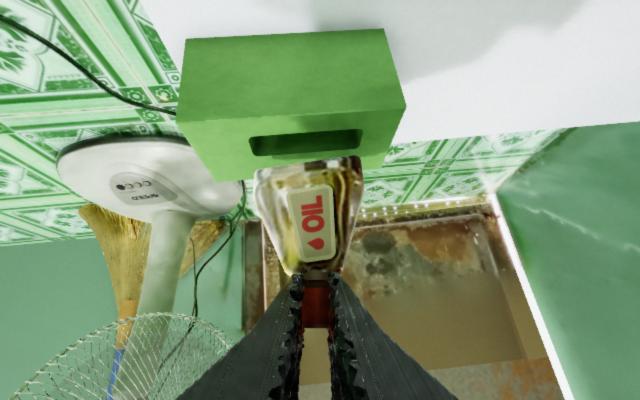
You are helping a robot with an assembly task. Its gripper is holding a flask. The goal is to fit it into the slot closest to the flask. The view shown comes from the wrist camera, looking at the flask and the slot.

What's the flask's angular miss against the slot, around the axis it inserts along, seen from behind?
9 degrees counterclockwise

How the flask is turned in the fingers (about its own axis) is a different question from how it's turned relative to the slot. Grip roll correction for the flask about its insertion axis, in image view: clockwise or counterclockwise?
clockwise
